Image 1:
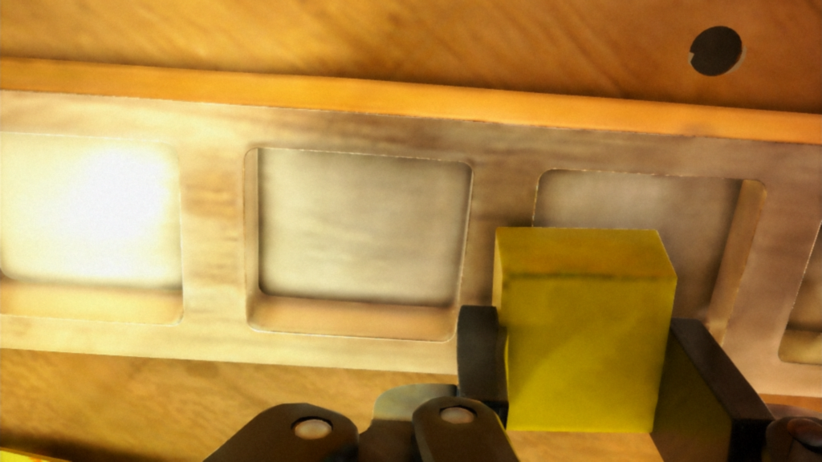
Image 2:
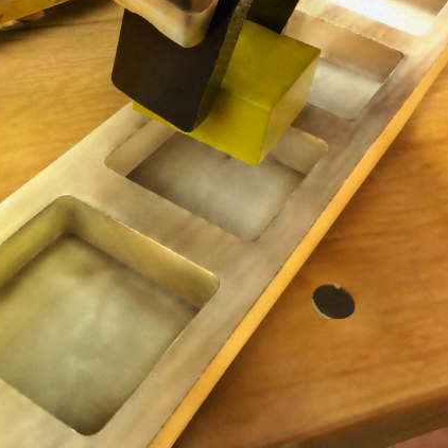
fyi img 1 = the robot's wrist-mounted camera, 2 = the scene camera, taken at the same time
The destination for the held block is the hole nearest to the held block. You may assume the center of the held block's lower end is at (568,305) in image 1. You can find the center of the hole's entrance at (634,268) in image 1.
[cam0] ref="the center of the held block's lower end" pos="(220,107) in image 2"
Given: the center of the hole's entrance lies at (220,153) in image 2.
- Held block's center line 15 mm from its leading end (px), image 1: (580,353)
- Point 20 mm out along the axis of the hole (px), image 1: (658,332)
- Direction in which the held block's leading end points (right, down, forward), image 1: [0.01, -0.47, 0.88]
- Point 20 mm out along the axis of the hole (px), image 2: (234,79)
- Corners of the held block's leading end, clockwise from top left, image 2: (130,109), (190,55), (305,105), (257,169)
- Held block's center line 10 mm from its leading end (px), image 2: (228,72)
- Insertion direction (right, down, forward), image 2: [-0.09, 0.68, 0.72]
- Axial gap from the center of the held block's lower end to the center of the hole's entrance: 2.8 mm
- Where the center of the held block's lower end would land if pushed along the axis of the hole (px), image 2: (219,117)
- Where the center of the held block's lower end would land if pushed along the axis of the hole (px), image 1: (566,296)
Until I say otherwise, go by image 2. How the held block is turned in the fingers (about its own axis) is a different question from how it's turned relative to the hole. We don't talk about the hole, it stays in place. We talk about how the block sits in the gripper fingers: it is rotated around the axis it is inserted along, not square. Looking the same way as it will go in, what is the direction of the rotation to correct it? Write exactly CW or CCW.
CW
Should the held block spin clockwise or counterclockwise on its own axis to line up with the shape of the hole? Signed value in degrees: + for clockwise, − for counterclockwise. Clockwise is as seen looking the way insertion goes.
3
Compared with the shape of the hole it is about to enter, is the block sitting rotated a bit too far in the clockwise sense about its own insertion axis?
No
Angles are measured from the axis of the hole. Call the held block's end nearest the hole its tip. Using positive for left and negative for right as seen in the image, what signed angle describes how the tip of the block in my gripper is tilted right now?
2°
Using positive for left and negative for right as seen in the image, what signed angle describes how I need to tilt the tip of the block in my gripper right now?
-2°
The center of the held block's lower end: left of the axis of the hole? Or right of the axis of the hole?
Left
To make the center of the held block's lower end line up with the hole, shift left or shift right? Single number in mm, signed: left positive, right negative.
-1.7
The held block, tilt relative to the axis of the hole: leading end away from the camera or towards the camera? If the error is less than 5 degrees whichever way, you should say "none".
none
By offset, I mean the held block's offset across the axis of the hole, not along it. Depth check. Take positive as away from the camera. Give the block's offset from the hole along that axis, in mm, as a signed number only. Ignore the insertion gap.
+13.1
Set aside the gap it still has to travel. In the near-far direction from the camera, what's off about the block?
It's too far from the camera.
